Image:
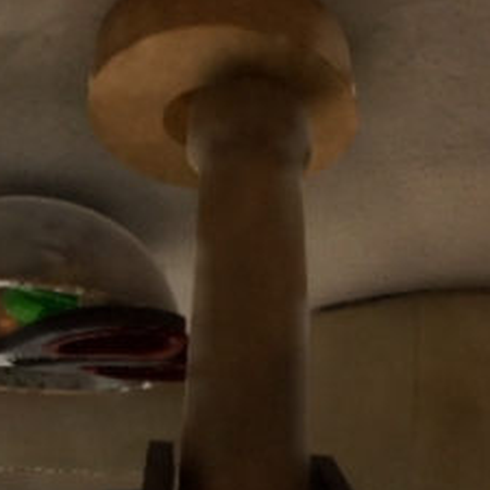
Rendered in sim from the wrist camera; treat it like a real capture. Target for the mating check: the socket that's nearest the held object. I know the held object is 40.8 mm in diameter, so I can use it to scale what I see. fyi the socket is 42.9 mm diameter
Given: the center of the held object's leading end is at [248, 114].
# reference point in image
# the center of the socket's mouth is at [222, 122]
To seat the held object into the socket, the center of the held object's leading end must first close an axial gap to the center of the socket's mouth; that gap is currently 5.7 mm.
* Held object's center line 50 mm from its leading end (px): [250, 236]
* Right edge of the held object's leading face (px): [306, 117]
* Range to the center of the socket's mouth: 23.2 cm
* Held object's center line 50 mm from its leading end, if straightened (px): [250, 235]
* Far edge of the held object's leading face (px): [247, 148]
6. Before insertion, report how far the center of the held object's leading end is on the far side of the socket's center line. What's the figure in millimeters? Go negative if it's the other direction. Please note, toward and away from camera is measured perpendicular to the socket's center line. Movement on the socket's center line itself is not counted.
-11.6
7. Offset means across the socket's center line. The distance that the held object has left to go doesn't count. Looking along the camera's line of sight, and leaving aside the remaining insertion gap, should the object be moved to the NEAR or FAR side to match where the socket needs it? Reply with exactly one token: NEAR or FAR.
FAR
